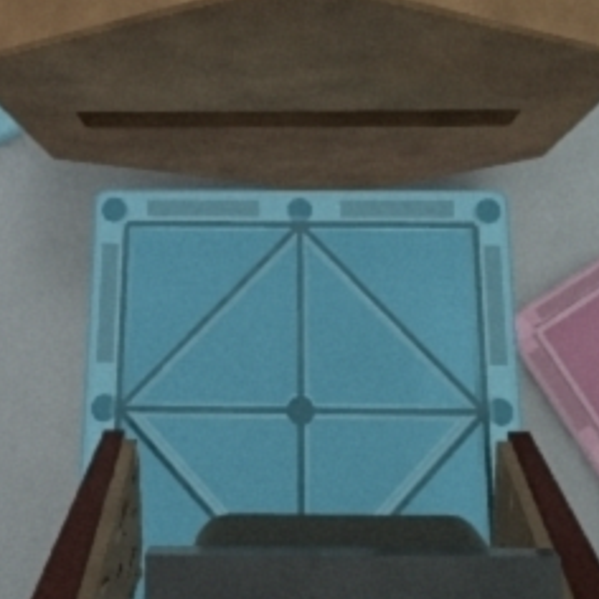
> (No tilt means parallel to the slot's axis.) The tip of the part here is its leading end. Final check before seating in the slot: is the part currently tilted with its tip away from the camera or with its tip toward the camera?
It is tilted with its tip 5° toward the camera.
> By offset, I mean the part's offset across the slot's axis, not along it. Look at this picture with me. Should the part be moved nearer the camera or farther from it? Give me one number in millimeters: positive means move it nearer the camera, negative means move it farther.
+5.2 mm
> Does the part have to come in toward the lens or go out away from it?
in
